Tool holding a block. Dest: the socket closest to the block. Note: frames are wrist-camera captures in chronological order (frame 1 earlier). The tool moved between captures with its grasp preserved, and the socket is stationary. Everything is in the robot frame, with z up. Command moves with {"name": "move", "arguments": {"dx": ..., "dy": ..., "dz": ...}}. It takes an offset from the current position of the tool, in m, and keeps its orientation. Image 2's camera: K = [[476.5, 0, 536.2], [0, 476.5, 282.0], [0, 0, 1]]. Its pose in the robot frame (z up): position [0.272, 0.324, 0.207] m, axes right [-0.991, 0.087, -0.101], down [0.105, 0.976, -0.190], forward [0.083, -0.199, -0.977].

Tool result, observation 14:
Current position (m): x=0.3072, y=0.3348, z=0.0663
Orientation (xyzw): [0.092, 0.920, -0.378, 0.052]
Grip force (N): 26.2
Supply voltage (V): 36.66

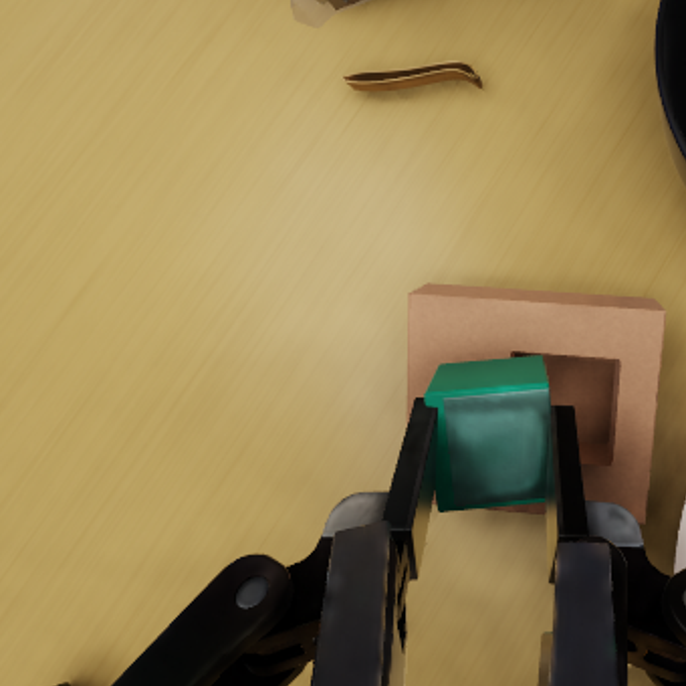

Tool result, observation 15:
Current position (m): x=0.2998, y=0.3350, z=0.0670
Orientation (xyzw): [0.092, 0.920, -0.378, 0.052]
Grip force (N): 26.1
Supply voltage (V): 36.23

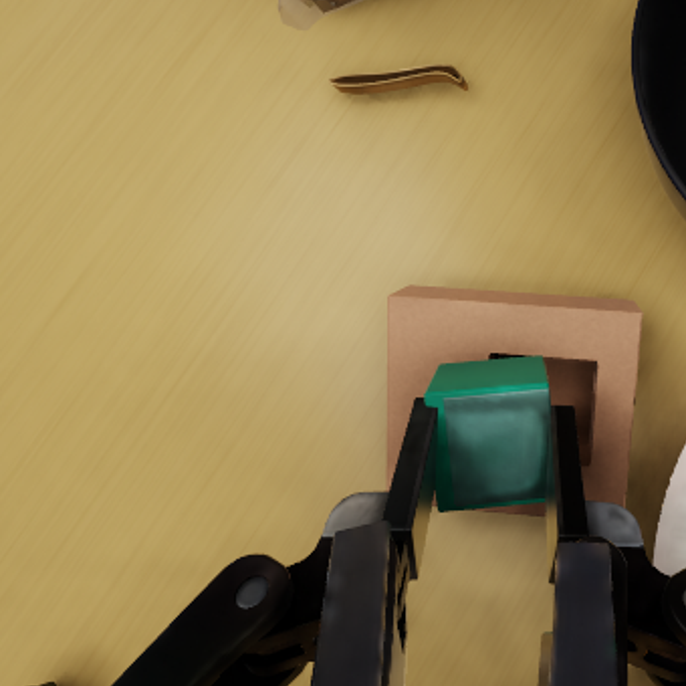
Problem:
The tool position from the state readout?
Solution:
x=0.2998, y=0.3350, z=0.0670
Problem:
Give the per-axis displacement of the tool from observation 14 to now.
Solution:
x=-0.0074, y=0.0002, z=0.0007
